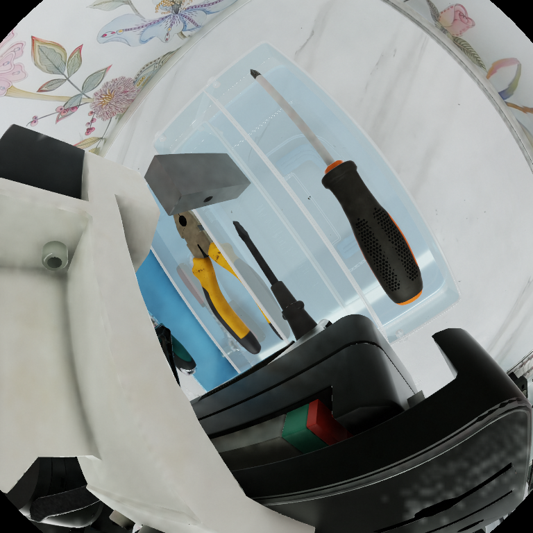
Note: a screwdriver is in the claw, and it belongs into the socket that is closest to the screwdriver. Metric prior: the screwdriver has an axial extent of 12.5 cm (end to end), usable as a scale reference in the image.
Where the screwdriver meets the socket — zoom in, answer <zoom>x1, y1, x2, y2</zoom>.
<zoom>190, 170, 290, 270</zoom>
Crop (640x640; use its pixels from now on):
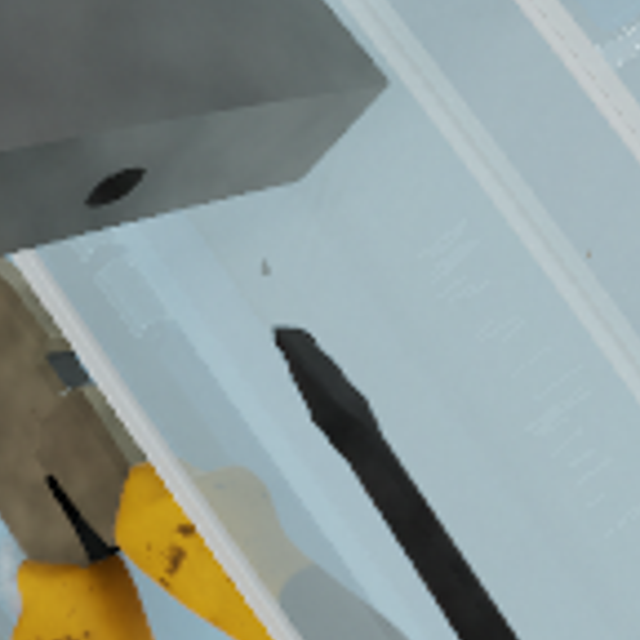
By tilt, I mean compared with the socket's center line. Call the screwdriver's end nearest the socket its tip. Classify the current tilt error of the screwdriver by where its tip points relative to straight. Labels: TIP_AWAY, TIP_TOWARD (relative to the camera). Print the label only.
TIP_AWAY
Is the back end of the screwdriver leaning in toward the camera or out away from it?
toward
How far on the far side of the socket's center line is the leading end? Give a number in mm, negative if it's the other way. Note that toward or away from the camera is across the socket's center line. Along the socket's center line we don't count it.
7.8
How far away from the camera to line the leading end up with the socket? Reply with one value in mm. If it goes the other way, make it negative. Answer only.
-7.8
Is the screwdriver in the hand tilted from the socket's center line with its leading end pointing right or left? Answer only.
right
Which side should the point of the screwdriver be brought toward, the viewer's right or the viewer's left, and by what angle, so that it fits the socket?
The viewer's left, 3°
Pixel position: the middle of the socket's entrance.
(115, 187)
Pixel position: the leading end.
(287, 328)
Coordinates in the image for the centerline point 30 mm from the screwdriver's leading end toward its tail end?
(439, 563)
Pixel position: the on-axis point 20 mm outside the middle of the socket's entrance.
(234, 348)
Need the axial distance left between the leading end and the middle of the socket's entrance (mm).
19.7 mm
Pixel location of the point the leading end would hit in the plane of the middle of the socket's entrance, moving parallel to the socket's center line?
(173, 177)
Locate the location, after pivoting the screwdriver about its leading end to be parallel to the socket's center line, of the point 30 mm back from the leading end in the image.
(471, 574)
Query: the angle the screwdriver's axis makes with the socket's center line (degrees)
22 degrees
